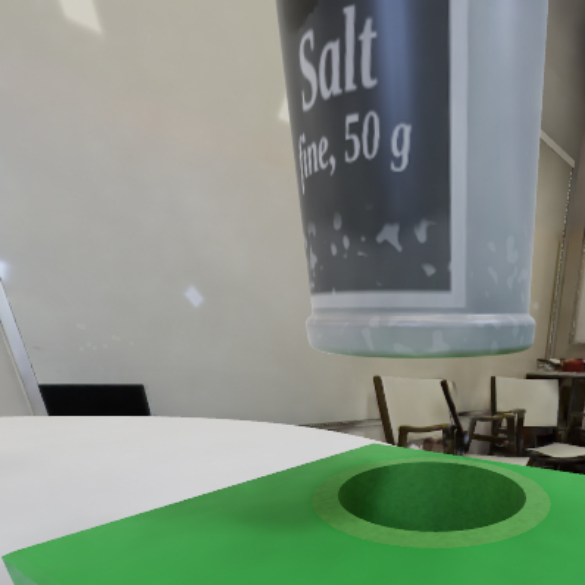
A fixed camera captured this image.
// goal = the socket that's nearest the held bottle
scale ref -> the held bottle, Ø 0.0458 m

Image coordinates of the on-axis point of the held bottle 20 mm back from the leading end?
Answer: x=420, y=232

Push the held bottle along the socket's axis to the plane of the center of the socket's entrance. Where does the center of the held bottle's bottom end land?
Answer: x=422, y=491

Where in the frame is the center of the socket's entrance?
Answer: x=433, y=487

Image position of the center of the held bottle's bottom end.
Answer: x=423, y=346

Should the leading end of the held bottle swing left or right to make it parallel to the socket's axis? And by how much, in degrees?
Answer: 2 deg left

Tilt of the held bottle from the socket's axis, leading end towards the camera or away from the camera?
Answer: Away

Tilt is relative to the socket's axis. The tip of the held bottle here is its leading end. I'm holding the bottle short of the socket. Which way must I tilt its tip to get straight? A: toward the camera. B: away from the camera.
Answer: A

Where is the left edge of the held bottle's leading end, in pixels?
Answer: x=316, y=346

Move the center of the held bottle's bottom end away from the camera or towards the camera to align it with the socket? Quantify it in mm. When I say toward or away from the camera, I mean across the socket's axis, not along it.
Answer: 3.2 mm away

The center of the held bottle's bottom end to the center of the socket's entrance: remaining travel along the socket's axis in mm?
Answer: 33.8 mm

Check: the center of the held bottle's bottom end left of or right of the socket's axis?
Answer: Left

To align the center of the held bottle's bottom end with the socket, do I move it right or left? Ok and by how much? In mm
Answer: 2.7 mm right

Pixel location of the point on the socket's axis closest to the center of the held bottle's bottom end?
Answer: x=436, y=347

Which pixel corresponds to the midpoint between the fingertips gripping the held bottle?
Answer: x=410, y=81
